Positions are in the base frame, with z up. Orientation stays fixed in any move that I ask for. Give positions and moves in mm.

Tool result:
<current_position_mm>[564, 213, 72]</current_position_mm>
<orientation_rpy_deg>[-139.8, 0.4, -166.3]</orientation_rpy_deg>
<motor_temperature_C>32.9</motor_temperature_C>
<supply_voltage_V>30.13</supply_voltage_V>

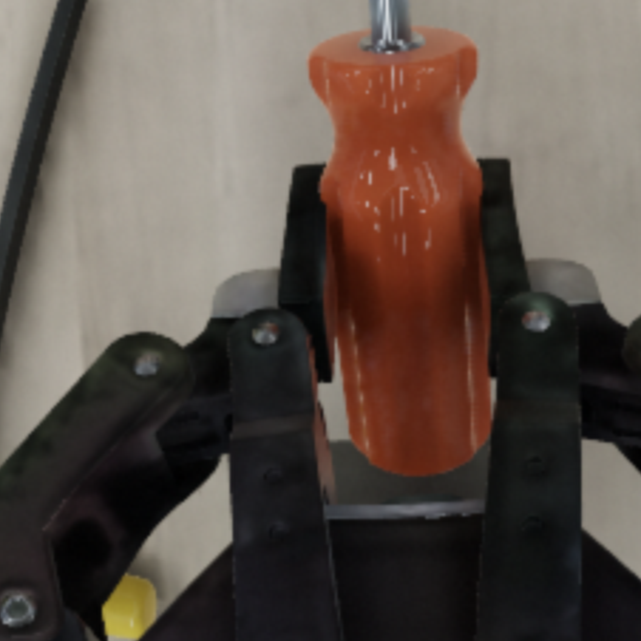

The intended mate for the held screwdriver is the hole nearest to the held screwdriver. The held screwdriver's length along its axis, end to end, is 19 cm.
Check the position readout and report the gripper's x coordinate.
564 mm
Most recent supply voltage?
30.13 V
